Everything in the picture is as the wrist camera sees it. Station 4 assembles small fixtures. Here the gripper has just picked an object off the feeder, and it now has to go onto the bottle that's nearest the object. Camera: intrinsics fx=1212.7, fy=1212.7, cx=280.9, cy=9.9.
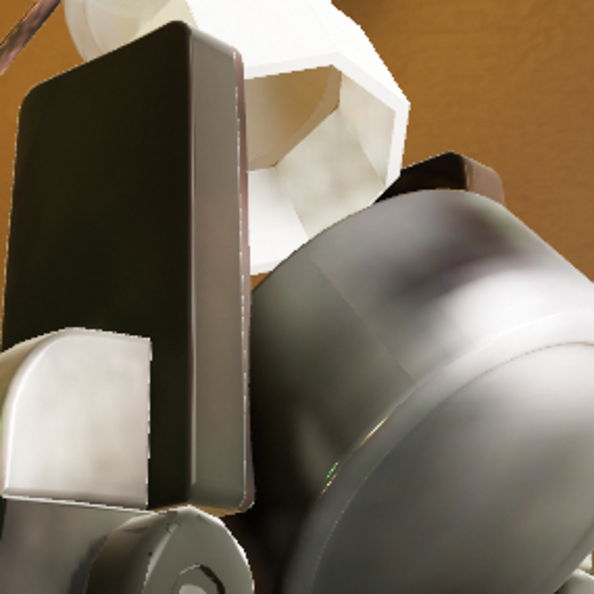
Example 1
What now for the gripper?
Tilt the object's back end 12° left and 2° farther from the camera, pivoting on its leading end. Then slide it straight on.
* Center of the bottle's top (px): [272, 173]
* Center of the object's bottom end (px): [362, 363]
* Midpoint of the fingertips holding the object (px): [286, 132]
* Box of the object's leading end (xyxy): [172, 185, 528, 528]
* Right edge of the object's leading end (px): [525, 242]
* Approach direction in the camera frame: [-0.32, -0.56, 0.77]
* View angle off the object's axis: 55°
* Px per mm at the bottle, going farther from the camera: 7.0
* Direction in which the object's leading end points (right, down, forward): [-0.49, -0.43, 0.76]
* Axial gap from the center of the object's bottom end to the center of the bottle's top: 24.3 mm
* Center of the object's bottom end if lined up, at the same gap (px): [362, 364]
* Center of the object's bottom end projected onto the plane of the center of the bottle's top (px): [272, 172]
